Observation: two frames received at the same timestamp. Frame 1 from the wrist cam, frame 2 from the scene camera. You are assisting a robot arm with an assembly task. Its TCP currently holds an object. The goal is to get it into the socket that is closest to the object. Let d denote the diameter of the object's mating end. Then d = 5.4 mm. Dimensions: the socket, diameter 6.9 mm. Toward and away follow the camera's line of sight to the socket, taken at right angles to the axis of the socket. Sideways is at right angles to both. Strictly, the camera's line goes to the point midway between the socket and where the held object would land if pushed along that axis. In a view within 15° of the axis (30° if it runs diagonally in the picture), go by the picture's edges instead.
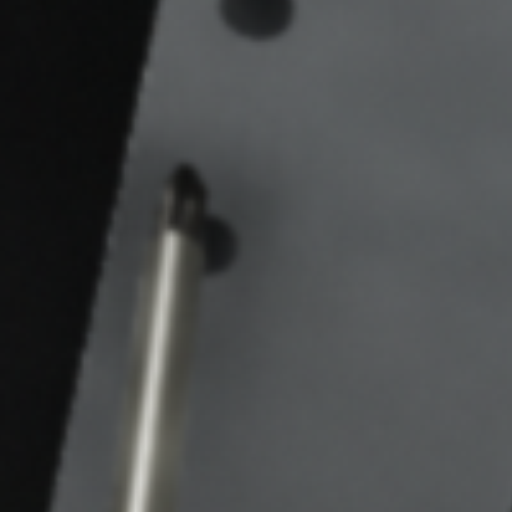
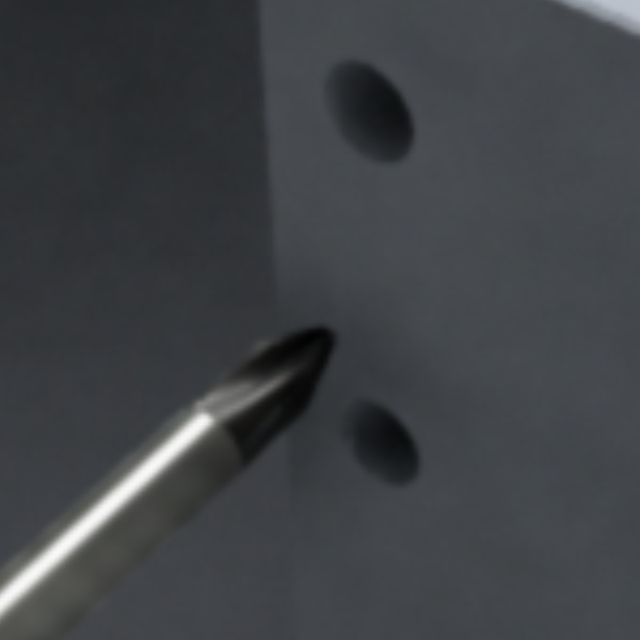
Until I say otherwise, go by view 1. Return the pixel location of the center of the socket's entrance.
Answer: (201, 243)
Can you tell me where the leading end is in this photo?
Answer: (185, 168)
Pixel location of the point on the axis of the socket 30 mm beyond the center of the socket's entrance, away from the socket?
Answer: (153, 461)
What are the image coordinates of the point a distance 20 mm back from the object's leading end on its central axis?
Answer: (167, 308)
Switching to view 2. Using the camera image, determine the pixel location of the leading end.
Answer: (329, 334)
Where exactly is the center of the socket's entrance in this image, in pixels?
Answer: (379, 442)
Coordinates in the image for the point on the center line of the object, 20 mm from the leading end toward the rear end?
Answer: (135, 510)
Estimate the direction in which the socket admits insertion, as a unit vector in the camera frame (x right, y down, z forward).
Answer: [0.59, -0.56, 0.58]
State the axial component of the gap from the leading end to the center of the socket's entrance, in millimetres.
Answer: 1.0
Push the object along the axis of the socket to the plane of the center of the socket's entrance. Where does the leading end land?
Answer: (340, 326)
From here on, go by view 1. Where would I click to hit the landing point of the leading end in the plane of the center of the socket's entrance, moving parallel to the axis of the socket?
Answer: (187, 161)
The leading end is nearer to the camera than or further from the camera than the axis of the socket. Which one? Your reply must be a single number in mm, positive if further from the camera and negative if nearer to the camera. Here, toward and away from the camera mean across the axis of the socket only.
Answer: -8.5
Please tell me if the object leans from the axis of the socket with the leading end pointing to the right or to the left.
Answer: Left
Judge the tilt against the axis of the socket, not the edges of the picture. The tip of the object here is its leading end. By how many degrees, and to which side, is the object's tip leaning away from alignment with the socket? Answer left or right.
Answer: 4 degrees, left
